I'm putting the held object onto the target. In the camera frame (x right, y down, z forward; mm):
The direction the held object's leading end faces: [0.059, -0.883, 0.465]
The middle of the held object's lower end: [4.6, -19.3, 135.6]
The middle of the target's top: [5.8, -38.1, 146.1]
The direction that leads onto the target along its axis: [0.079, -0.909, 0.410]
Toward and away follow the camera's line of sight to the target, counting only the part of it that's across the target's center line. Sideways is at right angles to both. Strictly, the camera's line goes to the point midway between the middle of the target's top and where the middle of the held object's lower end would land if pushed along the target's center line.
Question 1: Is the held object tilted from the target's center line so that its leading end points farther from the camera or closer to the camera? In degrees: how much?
Farther, 4°

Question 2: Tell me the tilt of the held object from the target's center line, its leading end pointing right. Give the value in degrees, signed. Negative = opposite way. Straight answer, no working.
-1

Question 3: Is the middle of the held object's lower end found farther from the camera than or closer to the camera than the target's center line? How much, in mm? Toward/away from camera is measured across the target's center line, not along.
Closer, 1.8 mm

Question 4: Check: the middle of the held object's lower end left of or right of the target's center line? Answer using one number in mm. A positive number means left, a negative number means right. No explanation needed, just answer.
-0.5
